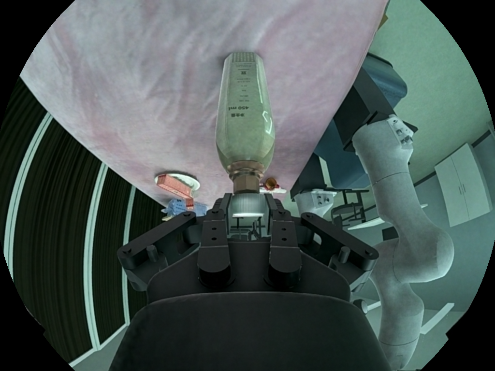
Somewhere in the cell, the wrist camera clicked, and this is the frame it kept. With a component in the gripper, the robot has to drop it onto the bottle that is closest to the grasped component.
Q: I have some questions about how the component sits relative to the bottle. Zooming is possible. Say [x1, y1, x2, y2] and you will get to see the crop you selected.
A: [200, 150, 300, 250]
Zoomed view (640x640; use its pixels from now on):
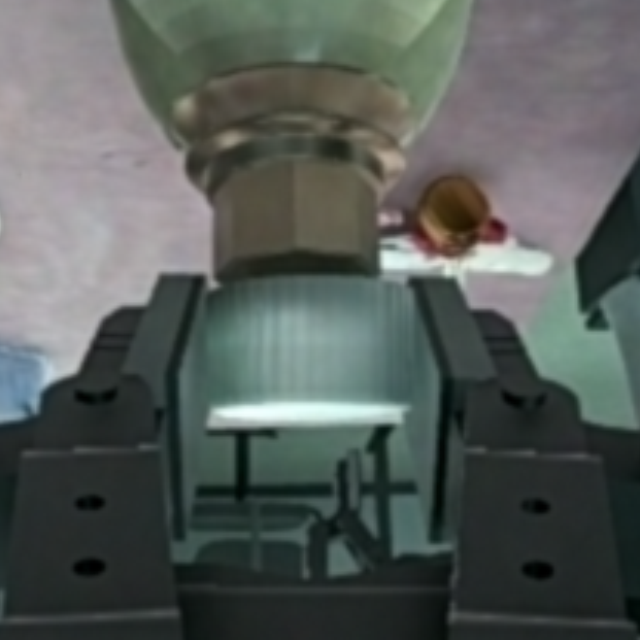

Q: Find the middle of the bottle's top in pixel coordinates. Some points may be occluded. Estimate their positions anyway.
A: (297, 277)

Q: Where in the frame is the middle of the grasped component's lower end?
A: (310, 294)

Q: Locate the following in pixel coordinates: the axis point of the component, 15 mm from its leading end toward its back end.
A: (311, 403)

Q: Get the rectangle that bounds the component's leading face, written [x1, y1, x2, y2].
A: [206, 274, 414, 310]

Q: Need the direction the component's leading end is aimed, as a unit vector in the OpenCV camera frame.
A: [-0.01, -0.97, 0.23]

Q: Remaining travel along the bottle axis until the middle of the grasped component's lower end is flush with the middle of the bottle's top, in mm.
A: 2.6 mm

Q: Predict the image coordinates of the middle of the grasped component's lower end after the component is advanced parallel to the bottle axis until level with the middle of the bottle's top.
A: (309, 276)

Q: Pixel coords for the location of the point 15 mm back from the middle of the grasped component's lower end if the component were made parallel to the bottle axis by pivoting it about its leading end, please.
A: (313, 400)

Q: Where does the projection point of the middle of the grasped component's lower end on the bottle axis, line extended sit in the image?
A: (298, 295)

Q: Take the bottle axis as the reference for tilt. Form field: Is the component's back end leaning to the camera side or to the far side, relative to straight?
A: The back end leans 9° to the far side.

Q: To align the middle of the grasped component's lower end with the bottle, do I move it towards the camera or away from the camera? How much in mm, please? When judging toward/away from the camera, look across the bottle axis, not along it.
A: Away, 0.3 mm

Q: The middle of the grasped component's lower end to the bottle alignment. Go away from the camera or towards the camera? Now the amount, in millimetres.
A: Away, 0.3 mm

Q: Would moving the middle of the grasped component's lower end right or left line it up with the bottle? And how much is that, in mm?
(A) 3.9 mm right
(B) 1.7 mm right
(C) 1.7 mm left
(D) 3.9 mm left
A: C

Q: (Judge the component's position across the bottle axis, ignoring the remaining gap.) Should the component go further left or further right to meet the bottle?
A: left
